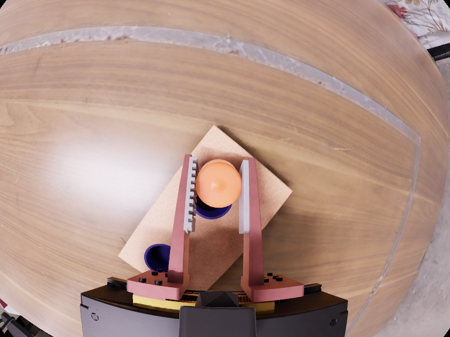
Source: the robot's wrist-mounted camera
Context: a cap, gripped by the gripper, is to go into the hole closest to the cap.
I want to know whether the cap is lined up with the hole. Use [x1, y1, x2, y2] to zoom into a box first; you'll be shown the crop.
[140, 100, 290, 250]
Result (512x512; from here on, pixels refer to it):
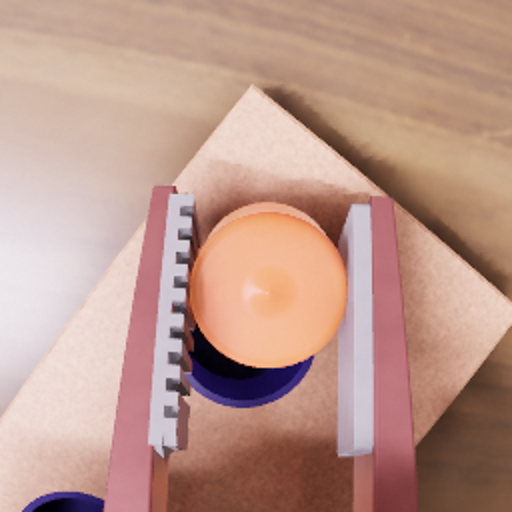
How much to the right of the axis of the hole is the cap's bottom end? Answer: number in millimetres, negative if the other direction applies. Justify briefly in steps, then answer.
Leading end at x=267, y=269, hole at x=244, y=339
Gap along the axis ≈ 5.0 mm
Pushed straight in, it lands at x=265, y=266
Its miss has a component of 21.0 px right
Scale that way ≈ 4.71 px/mm
Offset = 21.0 / 4.71 = 4.5 mm
Answer: 4.5
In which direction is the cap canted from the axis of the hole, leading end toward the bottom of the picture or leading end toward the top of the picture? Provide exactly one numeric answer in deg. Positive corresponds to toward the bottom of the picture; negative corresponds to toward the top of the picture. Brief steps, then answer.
Leading end at x=267, y=269
20 mm back along its center line: x=268, y=288
If it were straight, that would be at x=279, y=286
The difference has a component of 1.4 px toward the bottom of the picture
At about 5.72 px/mm, that's 1.4 / 5.72 = 0.2 mm
Its rear end leans asin(0.2 / 20) = 1° that way, so its leading end points toward the top of the picture
Answer: -1
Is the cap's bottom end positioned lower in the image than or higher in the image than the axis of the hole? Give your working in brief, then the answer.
Leading end at x=267, y=269, hole at x=244, y=339
Gap along the axis ≈ 5.0 mm
Pushed straight in, it lands at x=265, y=266
Its miss has a component of 72.3 px toward the top of the picture
Scale that way ≈ 4.63 px/mm
Offset = 72.3 / 4.63 = 15.6 mm
Answer: higher
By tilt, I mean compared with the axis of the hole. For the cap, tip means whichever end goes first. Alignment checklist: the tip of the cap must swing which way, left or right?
left
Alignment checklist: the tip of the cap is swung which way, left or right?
right
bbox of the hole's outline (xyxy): [179, 274, 309, 400]
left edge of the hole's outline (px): x=179, y=340
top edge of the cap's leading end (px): x=267, y=202
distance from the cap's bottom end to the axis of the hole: 16.2 mm
